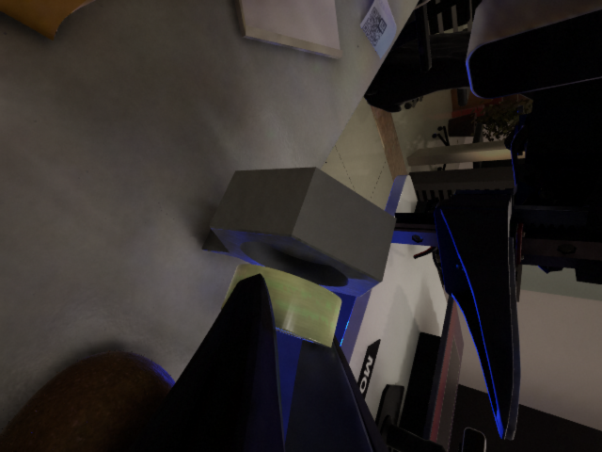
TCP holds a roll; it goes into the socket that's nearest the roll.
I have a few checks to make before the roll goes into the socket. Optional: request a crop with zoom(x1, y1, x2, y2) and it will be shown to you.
zoom(180, 220, 380, 420)
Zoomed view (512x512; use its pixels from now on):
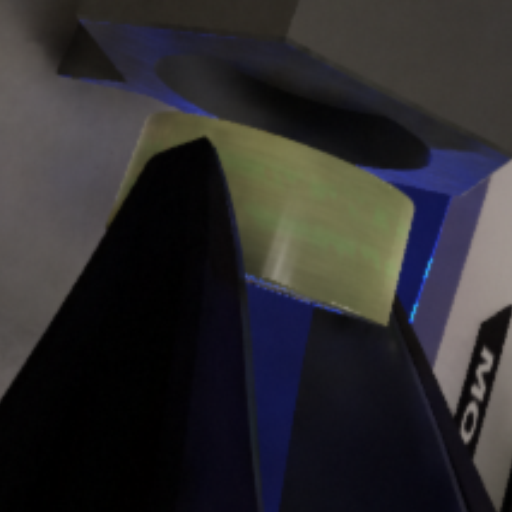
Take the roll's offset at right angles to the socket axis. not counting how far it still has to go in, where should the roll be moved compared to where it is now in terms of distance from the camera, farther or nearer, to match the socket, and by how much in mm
farther, 6 mm
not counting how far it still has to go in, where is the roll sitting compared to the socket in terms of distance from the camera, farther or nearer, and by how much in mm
nearer, 6 mm
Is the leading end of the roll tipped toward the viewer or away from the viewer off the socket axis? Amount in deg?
0°
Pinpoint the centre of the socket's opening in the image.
(290, 118)
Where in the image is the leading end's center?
(279, 165)
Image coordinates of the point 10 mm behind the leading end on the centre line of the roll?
(258, 227)
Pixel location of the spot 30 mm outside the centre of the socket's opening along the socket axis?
(229, 295)
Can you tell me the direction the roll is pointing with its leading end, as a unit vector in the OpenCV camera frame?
[0.30, -0.88, 0.36]
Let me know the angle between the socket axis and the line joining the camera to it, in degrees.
78
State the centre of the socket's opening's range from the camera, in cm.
13.0 cm
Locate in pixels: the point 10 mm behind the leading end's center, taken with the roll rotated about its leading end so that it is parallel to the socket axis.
(258, 227)
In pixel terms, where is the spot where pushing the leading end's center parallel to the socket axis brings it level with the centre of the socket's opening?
(297, 111)
